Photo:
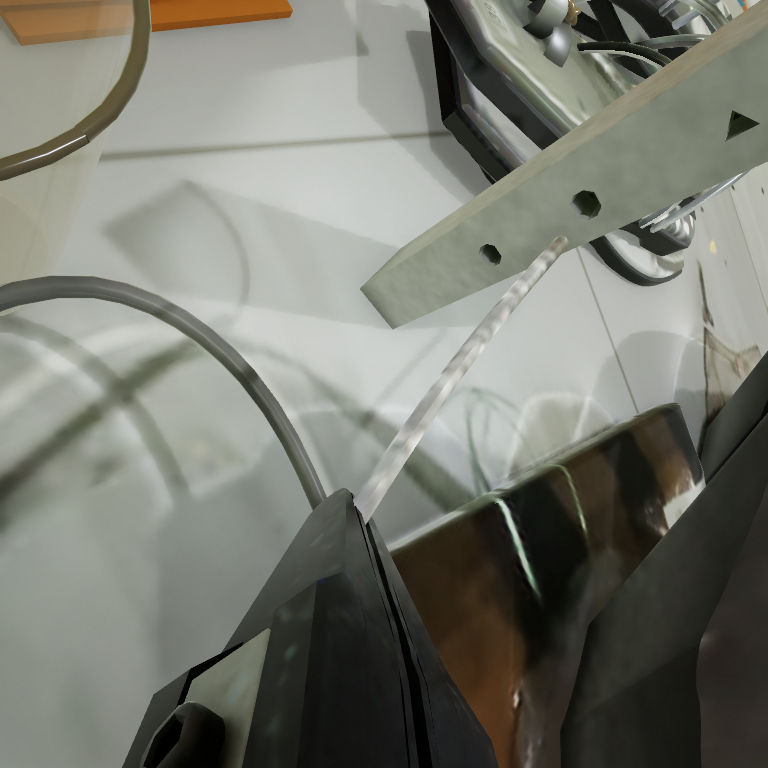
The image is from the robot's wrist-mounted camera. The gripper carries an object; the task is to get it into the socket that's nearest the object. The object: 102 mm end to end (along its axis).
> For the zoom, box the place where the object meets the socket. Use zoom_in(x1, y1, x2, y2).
zoom_in(500, 150, 650, 300)
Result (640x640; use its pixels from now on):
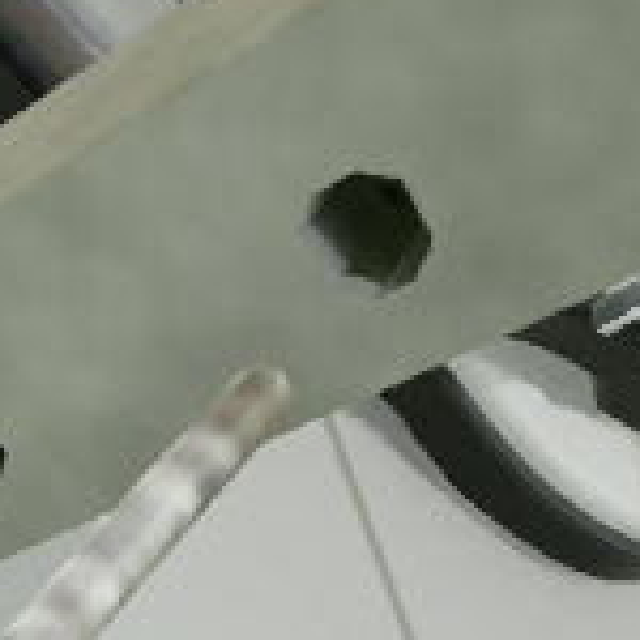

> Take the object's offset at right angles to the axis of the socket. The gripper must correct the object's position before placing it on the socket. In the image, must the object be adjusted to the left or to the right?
To the right

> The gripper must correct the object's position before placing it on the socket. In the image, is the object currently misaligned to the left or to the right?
To the left

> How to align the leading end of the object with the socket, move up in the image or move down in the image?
Up

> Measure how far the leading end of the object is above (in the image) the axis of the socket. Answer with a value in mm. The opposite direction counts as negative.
-3.5

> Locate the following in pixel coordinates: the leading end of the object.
(263, 392)

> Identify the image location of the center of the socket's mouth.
(365, 236)

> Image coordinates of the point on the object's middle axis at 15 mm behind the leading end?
(165, 530)

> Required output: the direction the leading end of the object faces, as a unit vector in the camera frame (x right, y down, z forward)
[0.56, -0.67, 0.49]

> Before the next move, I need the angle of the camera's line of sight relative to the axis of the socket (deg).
29

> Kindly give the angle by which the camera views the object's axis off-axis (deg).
34

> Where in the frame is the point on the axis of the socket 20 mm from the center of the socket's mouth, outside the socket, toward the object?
(254, 403)

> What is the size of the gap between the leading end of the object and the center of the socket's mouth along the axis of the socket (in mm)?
13.2
